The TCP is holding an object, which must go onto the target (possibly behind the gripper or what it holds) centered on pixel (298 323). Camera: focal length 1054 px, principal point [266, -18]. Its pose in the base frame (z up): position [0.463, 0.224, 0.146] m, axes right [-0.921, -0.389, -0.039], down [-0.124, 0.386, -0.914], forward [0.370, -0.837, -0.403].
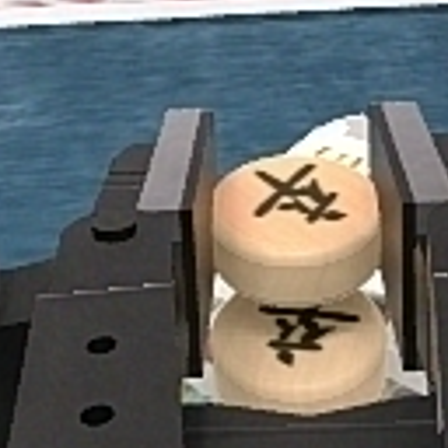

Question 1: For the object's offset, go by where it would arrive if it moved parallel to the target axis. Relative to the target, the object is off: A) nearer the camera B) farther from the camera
B
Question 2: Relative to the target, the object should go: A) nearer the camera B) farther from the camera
A
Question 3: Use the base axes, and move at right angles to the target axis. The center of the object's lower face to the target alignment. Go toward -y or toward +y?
+y
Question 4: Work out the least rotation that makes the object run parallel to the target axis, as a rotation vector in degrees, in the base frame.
[0, 0, 0]
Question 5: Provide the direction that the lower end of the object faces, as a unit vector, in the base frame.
[0.00, 0.00, -1.00]
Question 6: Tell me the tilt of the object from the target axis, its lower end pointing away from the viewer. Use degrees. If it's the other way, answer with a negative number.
0
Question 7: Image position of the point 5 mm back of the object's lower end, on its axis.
[295, 225]
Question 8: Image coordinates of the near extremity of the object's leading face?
[298, 313]
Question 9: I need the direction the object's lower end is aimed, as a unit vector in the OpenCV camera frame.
[0.04, 0.92, 0.40]
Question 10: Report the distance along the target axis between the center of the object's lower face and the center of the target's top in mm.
7.7 mm
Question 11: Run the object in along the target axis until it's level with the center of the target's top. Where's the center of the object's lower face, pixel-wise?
[298, 295]
